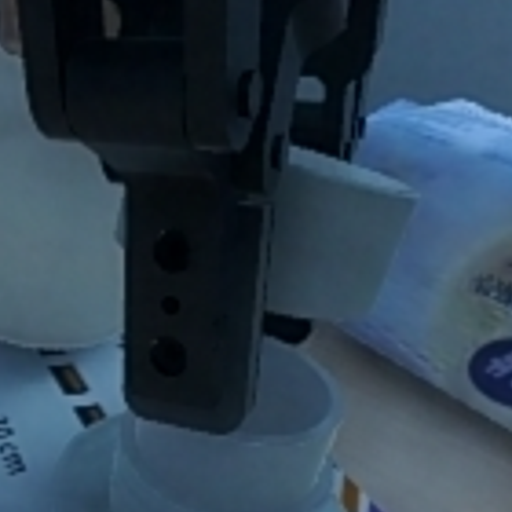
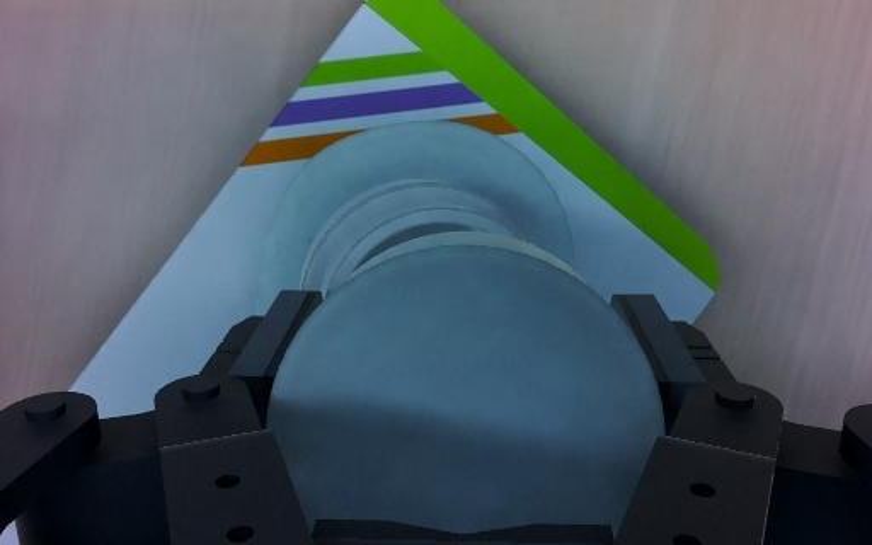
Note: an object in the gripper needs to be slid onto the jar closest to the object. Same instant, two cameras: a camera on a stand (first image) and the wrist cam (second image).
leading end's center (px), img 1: (243, 266)
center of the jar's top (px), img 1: (246, 378)
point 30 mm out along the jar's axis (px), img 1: (282, 252)
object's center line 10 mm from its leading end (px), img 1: (259, 217)
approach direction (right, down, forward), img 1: [-0.17, 0.81, 0.57]
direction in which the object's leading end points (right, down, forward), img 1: [-0.25, 0.87, 0.42]
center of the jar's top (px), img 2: (440, 326)
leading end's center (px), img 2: (464, 399)
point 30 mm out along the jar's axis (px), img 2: (471, 365)
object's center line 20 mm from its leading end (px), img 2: (463, 438)
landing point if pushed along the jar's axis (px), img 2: (440, 361)
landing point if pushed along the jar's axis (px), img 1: (218, 367)
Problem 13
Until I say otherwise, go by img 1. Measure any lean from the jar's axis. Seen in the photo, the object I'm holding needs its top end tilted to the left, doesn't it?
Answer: Yes
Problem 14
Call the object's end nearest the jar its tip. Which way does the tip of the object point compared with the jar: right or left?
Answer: Left
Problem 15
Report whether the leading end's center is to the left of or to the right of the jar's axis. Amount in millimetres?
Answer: left, 6.6 mm
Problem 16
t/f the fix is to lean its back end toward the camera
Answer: true
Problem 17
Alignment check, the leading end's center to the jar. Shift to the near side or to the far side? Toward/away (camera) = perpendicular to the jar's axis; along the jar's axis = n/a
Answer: near side
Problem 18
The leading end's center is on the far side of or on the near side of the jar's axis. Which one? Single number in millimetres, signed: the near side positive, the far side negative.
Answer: -1.4
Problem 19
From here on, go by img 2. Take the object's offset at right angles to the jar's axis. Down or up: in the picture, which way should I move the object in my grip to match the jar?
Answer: up
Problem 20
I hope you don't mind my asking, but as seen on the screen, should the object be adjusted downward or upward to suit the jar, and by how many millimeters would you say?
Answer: Upward, 6.8 mm
